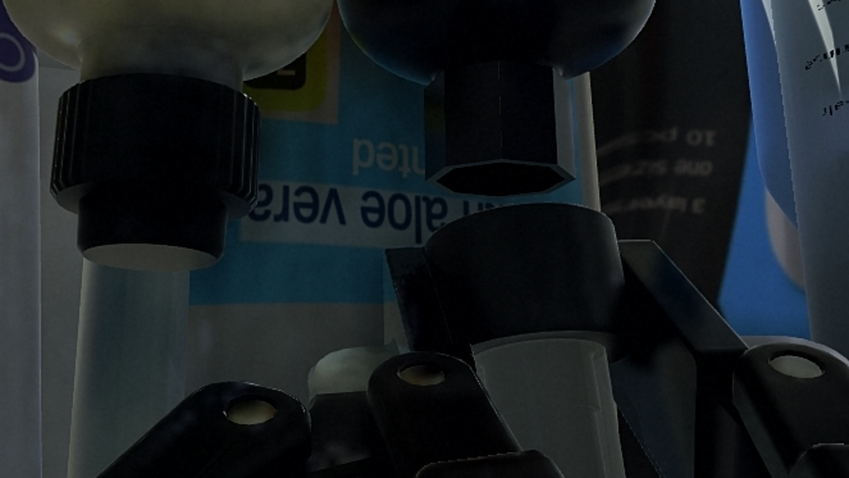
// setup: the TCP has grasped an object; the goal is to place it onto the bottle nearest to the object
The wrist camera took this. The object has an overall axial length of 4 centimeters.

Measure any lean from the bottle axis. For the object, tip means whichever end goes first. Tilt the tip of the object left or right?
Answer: Right

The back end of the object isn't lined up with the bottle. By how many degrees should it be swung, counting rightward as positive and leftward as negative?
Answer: -6.1°

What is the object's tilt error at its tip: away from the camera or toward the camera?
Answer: The tip is off by 7.5° away from the camera.

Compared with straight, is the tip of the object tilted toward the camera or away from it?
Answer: The tip is tilted 7.5° away from the camera.
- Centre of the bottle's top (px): (499, 180)
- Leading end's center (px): (517, 236)
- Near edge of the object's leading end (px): (514, 201)
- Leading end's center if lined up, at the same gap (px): (502, 236)
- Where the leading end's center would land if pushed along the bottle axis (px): (514, 180)
